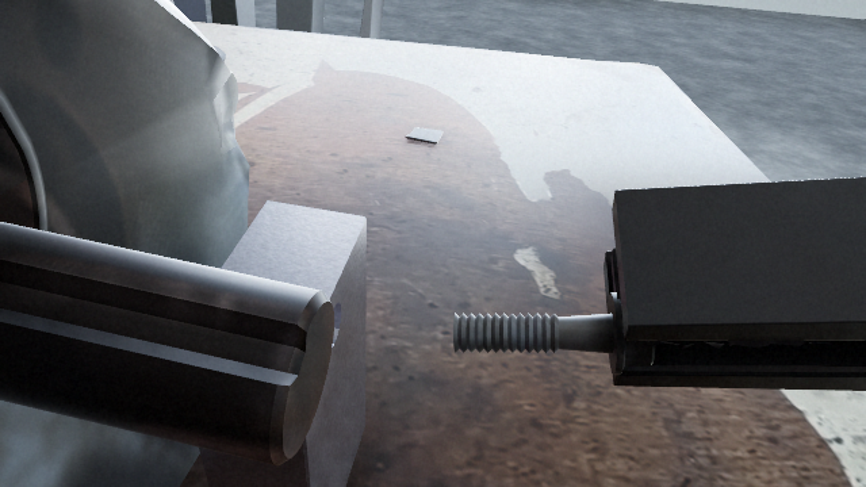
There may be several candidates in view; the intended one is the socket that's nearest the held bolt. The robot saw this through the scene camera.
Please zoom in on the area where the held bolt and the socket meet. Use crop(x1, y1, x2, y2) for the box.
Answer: crop(240, 57, 670, 487)
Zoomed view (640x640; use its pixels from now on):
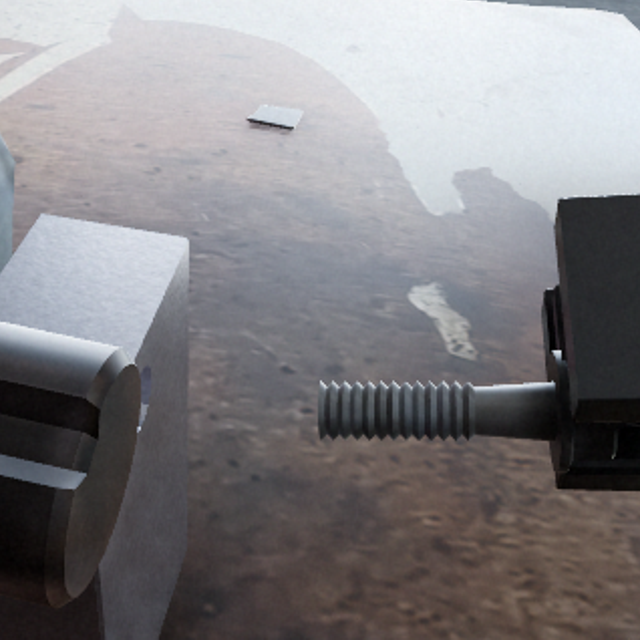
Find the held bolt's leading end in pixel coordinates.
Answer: (321, 410)
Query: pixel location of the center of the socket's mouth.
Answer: (141, 400)
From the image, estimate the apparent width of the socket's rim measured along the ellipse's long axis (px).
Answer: 72 px
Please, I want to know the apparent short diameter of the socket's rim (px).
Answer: 16 px
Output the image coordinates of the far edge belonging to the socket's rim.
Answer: (149, 401)
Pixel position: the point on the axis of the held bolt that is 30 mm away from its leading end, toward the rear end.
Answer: (553, 411)
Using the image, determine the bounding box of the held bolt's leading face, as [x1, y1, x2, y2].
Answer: [317, 381, 324, 440]
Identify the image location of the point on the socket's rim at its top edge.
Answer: (148, 365)
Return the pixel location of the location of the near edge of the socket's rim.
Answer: (132, 399)
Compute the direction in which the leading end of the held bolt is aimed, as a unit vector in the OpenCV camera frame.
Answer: [-0.99, 0.02, 0.15]
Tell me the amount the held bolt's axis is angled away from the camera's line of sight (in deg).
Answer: 83°
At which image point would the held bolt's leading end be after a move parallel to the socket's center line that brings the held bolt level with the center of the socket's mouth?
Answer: (147, 378)
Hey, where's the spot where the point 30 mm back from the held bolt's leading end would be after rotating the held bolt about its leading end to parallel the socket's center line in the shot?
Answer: (549, 452)
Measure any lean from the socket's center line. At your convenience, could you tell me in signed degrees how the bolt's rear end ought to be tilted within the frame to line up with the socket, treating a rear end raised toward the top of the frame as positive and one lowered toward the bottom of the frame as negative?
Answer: -10°
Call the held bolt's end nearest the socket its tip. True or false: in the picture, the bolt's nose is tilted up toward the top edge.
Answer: False
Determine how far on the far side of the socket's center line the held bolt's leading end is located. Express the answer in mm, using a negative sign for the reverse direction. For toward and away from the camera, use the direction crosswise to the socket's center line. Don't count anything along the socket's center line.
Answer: +1
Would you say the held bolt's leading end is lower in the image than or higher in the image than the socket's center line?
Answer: Higher
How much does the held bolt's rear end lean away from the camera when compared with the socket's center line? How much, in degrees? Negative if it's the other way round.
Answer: -4
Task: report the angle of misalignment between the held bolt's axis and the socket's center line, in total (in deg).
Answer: 11°
